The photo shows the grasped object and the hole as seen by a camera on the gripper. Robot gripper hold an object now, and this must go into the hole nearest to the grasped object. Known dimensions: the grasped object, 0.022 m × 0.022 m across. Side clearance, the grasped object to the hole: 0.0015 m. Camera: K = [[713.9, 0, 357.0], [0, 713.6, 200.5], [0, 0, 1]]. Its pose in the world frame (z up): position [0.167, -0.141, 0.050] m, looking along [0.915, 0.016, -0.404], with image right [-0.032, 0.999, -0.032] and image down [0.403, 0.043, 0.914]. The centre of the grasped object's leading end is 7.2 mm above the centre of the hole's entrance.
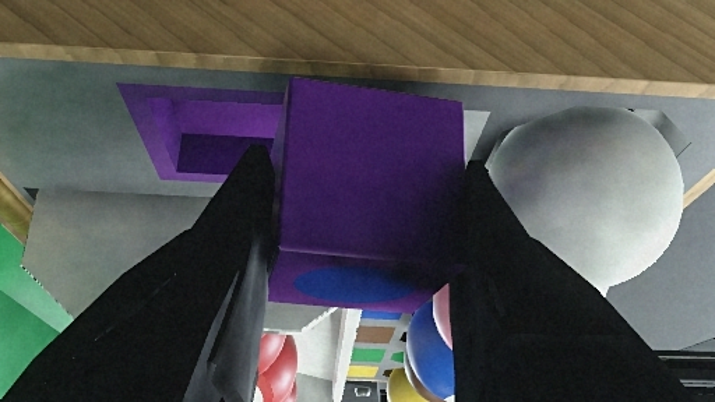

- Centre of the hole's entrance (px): x=240, y=142
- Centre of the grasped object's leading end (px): x=359, y=129
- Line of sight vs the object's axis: 60°
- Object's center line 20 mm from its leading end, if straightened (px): x=354, y=270
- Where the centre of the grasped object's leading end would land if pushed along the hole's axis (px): x=361, y=84
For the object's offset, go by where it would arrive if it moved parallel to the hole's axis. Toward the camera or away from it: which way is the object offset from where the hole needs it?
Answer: Toward
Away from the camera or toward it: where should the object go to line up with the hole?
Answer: Away from it
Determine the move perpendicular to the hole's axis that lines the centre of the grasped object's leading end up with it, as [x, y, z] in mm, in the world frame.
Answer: [18.7, -19.0, 0.0]
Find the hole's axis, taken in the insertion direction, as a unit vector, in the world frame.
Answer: [0.00, 0.00, -1.00]
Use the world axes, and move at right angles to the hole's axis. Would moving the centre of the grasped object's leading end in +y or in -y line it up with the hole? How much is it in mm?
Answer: -y, 19 mm
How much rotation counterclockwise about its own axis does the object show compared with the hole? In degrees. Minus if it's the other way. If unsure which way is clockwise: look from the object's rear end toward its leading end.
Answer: -8
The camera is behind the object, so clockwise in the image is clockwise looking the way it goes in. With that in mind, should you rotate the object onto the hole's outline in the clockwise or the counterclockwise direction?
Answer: Rotate it in the counterclockwise direction.
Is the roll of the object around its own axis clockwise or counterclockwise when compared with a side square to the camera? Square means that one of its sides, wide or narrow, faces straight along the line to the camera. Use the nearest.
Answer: Clockwise
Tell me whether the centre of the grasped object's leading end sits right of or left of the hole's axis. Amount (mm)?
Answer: Right, 17 mm
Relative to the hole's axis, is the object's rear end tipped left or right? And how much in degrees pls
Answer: 0°
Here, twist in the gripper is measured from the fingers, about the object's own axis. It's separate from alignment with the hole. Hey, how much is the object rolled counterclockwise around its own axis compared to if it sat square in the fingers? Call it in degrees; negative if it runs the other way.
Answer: -10
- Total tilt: 0°
